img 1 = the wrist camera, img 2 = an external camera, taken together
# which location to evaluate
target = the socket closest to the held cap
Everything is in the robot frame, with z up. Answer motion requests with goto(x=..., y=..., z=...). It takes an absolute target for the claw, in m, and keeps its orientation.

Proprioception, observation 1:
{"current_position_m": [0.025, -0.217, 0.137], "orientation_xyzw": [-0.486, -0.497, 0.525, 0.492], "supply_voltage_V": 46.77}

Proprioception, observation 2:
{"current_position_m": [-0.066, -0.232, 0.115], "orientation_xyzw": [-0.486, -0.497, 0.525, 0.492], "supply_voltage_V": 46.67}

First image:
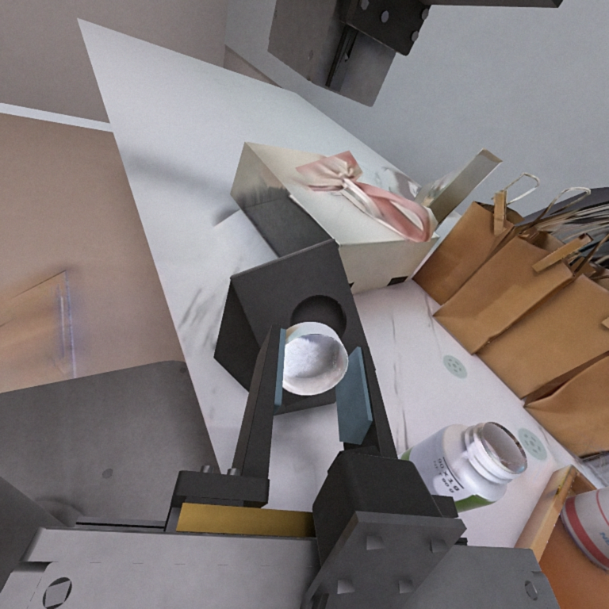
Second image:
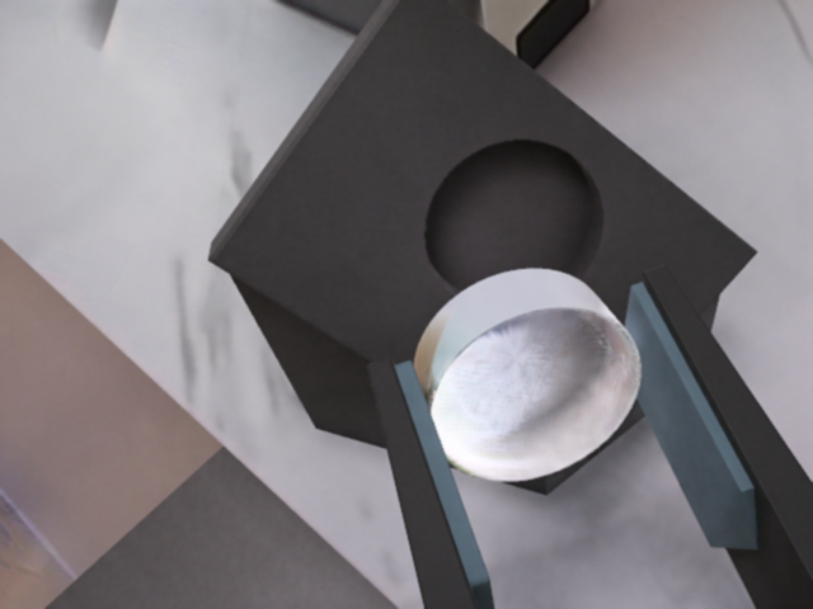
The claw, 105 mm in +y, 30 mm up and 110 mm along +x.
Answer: goto(x=0.044, y=-0.127, z=0.145)
